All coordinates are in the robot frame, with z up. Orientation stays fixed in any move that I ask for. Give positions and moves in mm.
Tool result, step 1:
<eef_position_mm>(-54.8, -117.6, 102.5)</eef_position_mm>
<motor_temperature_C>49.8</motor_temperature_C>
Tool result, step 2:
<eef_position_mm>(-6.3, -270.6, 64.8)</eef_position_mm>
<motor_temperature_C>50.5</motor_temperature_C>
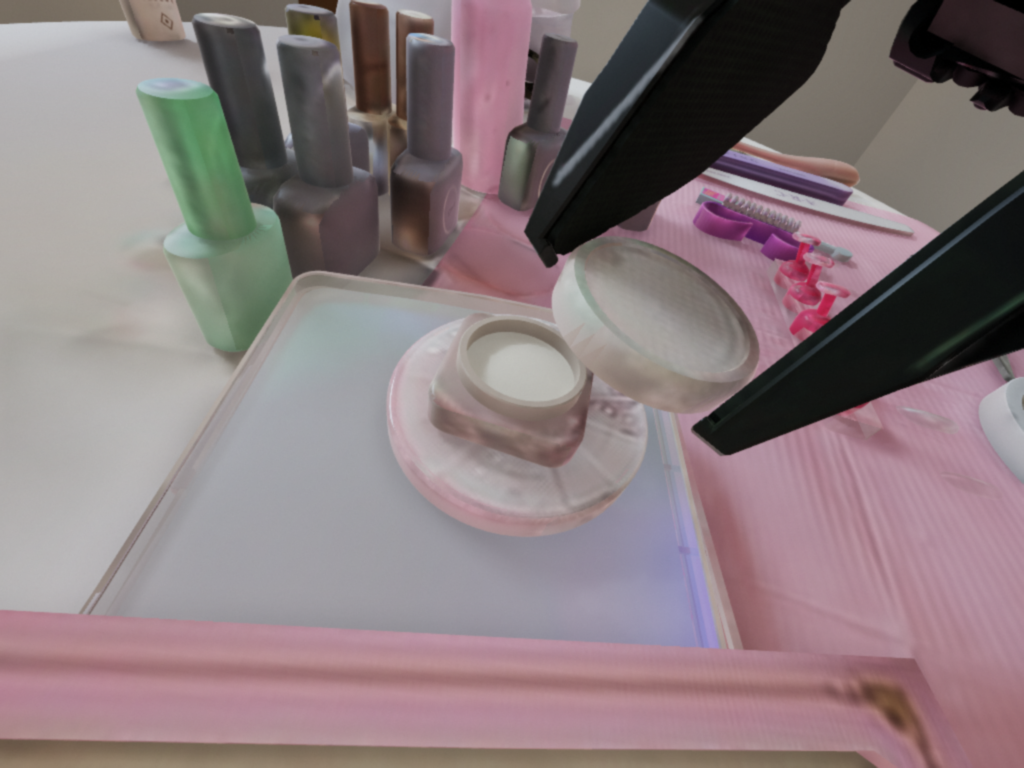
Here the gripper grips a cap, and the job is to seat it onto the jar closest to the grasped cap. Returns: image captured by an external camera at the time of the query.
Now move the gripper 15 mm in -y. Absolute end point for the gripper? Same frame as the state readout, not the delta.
(-6.3, -285.6, 64.8)
